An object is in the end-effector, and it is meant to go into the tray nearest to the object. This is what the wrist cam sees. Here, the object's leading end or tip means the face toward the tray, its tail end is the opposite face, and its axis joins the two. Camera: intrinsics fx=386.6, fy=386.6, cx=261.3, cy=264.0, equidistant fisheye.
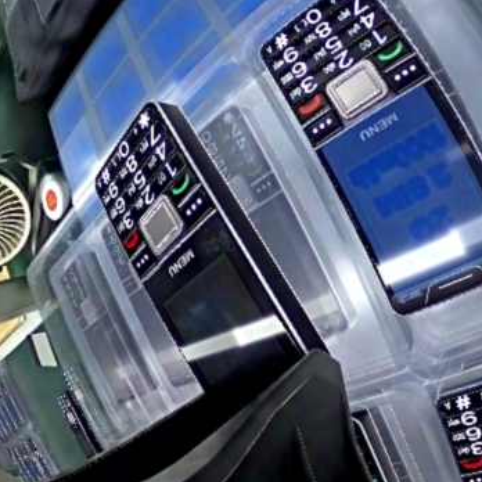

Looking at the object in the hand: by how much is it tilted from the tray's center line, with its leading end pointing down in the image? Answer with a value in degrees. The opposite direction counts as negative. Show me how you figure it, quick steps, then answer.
Leading end at (213, 263)
10 mm back along its center line: (195, 270)
If it were straight, that would be at (195, 269)
The difference has a component of 0.3 px down in the image
At about 2.89 px/mm, that's 0.3 / 2.89 = 0.1 mm
Its tail end leans asin(0.1 / 10) = 1° that way, so its leading end points up in the image
Answer: -1
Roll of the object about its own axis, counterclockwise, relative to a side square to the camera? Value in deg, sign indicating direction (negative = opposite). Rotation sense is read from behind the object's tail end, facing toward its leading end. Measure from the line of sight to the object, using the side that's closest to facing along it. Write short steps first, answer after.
Across its leading end, its midline runs from (145, 144) to (295, 398)
Square to the camera, that would run from (168, 121) to (263, 404)
So it's rolled about 16° counterclockwise
Answer: 16
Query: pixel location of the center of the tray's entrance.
(243, 253)
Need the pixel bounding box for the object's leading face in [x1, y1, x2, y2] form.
[119, 101, 348, 414]
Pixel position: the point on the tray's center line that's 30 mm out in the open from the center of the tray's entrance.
(194, 269)
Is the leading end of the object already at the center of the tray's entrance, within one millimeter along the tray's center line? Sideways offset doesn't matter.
No
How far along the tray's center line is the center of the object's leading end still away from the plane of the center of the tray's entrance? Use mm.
20.3 mm
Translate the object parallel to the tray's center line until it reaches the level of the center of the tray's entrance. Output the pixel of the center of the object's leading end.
(245, 253)
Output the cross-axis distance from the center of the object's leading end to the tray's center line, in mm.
0.7
